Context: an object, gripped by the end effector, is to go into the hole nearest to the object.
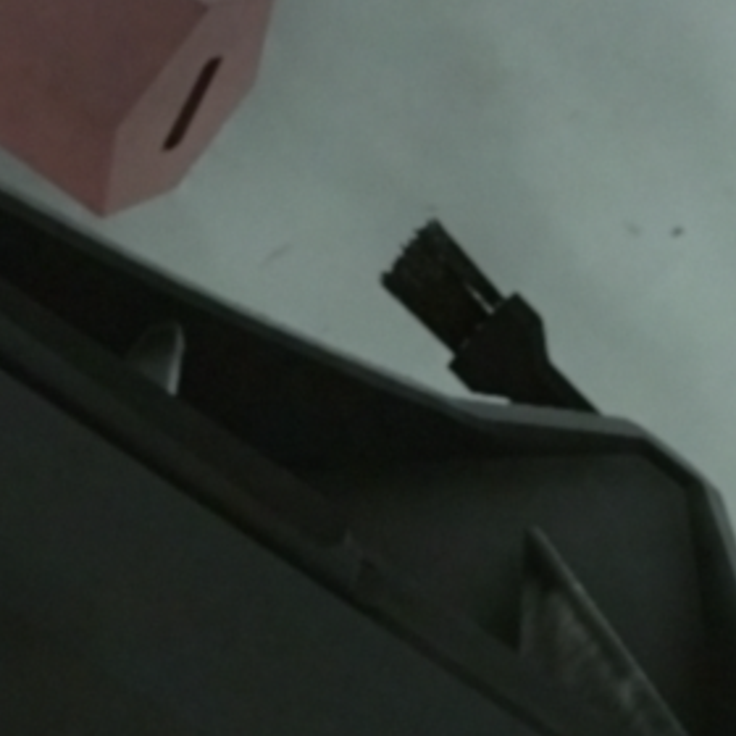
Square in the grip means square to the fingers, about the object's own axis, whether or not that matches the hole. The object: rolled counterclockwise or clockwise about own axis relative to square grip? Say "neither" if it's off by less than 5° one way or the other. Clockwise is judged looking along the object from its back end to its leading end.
counterclockwise

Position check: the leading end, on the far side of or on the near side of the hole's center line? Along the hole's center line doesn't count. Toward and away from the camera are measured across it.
far side

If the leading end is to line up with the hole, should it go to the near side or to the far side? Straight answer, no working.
near side

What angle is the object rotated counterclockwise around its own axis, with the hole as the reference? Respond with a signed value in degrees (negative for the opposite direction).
15

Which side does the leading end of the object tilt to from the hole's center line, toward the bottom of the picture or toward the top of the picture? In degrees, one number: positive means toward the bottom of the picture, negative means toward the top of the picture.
-11

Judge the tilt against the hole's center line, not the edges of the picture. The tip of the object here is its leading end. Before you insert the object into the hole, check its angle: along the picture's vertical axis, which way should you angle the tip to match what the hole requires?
Down

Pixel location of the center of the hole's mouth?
(191, 105)

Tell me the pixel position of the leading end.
(401, 246)

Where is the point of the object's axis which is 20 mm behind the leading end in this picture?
(526, 377)

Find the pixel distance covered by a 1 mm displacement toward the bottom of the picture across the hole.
9.0

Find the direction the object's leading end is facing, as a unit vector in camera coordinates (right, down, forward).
[-0.69, -0.70, 0.21]

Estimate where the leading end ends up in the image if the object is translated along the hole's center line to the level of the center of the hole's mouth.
(204, 109)

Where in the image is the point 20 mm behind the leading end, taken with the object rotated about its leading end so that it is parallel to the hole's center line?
(550, 349)

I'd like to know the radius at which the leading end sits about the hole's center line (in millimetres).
4.4 mm
